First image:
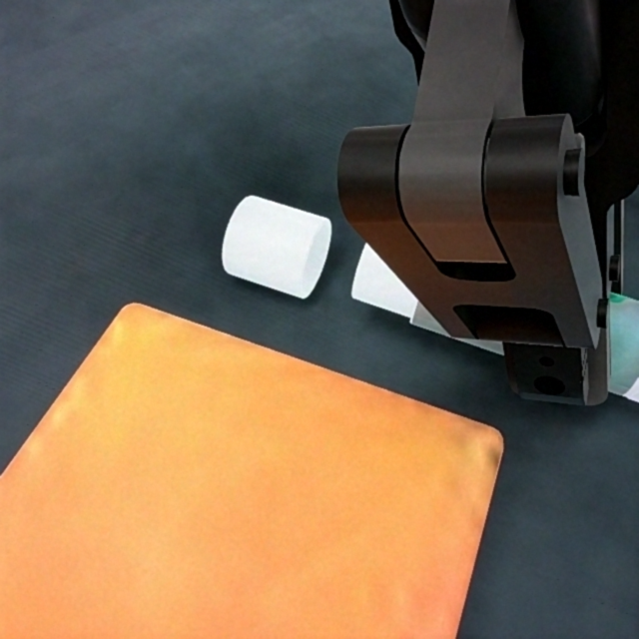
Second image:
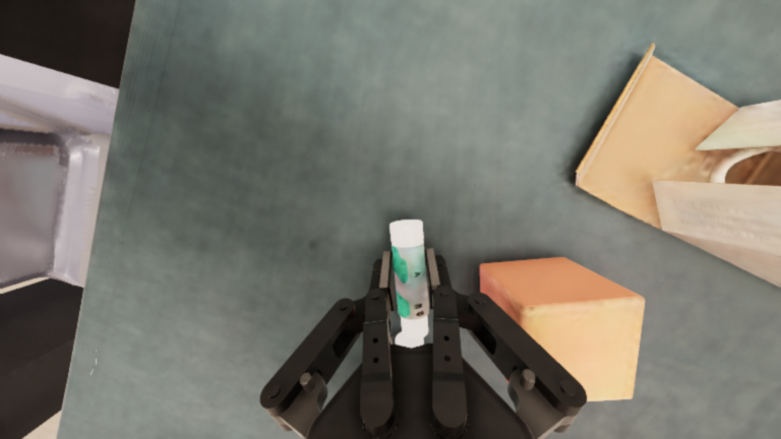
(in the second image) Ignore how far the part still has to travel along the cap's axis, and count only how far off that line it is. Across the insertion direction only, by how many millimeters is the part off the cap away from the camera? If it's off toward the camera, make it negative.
-11 mm
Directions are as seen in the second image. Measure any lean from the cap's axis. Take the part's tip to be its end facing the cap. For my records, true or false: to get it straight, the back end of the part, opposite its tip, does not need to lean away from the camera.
True
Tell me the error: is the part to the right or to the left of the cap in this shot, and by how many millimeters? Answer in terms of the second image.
To the right, 5 millimeters
